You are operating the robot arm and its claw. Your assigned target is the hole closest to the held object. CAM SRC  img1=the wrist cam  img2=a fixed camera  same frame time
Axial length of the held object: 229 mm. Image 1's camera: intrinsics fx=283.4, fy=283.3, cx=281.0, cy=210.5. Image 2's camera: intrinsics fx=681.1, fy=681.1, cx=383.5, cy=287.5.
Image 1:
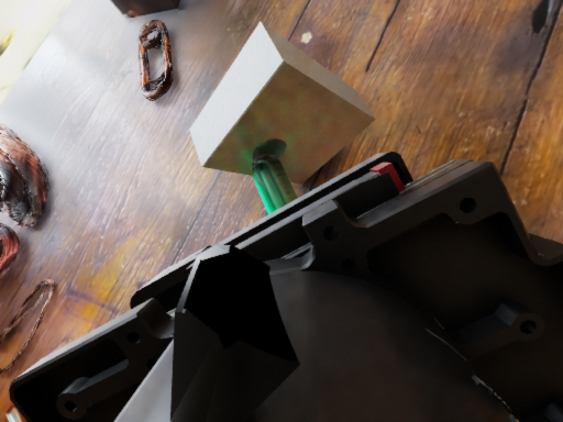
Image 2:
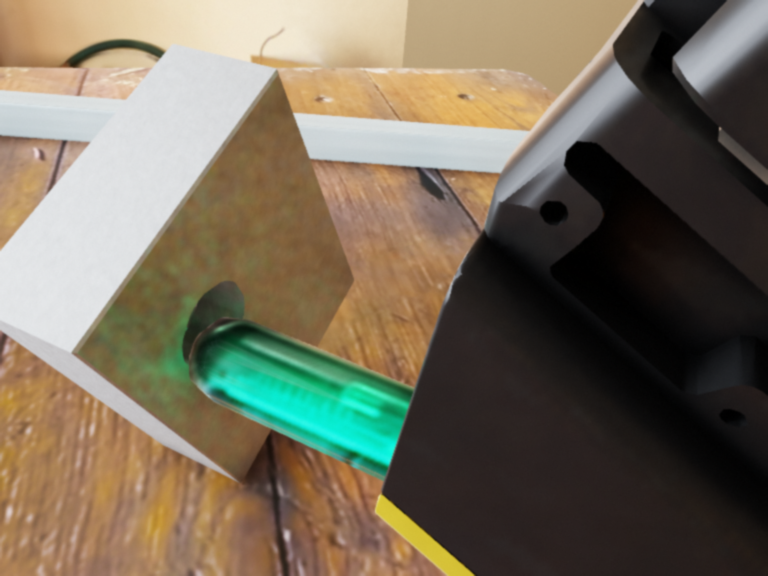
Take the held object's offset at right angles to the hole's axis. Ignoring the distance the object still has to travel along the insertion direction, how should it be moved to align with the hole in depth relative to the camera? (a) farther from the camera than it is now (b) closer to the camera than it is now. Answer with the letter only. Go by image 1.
b

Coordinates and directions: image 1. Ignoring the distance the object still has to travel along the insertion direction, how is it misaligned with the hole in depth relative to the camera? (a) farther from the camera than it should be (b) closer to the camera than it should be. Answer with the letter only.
a

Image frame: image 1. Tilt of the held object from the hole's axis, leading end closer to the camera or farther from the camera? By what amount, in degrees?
closer, 1.9°

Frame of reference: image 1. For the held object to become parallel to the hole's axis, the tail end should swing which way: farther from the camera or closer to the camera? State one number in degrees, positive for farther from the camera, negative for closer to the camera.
-1.9

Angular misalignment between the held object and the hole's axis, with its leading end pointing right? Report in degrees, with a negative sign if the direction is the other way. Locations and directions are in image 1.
-0.9
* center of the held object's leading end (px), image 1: [261, 159]
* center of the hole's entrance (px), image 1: [269, 151]
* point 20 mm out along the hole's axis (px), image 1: [282, 179]
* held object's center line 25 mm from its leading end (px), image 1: [278, 194]
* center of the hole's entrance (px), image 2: [215, 326]
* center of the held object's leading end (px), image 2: [202, 347]
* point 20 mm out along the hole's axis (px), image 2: [291, 357]
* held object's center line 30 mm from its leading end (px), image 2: [323, 400]
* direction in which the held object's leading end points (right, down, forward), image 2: [-0.89, -0.33, 0.31]
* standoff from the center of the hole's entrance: 1.2 mm
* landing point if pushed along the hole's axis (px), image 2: [197, 345]
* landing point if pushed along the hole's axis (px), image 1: [261, 157]
